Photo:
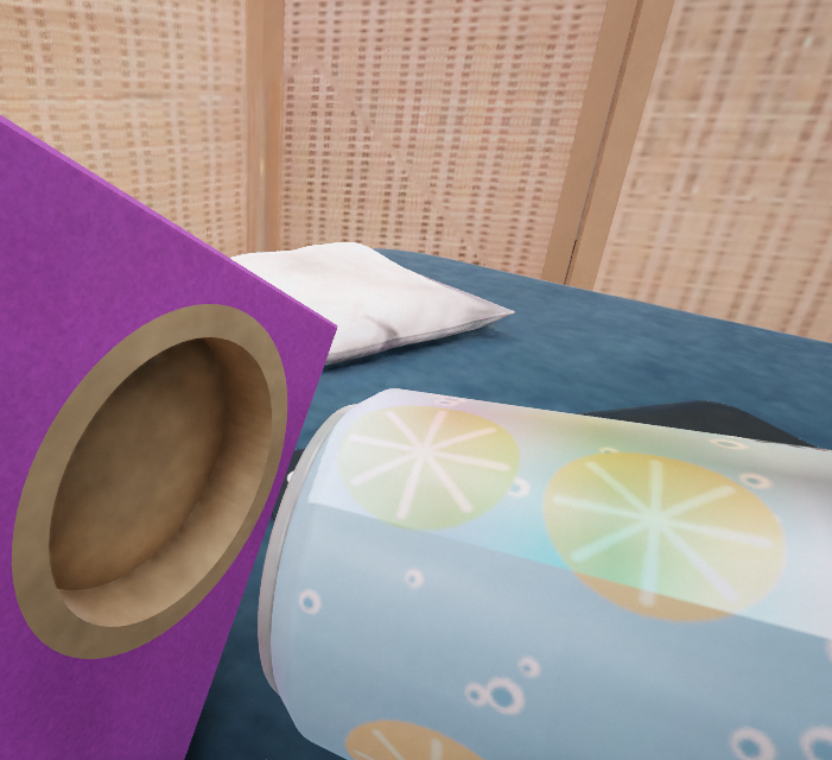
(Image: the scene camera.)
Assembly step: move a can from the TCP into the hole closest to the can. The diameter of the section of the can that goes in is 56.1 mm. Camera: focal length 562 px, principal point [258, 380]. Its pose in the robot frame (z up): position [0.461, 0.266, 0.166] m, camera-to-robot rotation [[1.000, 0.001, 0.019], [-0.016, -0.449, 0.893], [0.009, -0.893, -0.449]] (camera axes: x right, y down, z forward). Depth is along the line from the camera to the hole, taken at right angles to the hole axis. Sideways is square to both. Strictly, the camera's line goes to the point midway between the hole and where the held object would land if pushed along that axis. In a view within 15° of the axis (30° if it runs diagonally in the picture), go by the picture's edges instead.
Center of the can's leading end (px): [328, 543]
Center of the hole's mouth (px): [182, 483]
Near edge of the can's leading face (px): [273, 511]
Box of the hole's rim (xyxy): [49, 337, 271, 626]
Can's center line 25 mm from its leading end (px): [482, 592]
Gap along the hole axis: 34.4 mm
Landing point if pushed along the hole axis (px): [185, 468]
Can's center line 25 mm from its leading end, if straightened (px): [473, 619]

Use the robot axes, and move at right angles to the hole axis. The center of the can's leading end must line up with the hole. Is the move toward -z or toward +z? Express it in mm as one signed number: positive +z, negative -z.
-2.9

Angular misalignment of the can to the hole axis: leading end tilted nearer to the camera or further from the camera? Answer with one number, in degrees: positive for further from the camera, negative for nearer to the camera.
0

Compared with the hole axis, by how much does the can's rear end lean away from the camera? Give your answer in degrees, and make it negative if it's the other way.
0

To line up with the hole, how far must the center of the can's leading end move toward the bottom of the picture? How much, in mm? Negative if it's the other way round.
2.9

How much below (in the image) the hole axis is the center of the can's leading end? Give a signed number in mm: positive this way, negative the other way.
-2.9

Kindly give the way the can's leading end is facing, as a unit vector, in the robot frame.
[-0.84, 0.53, -0.11]

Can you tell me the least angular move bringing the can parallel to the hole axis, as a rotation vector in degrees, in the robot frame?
[4, 5, -7]
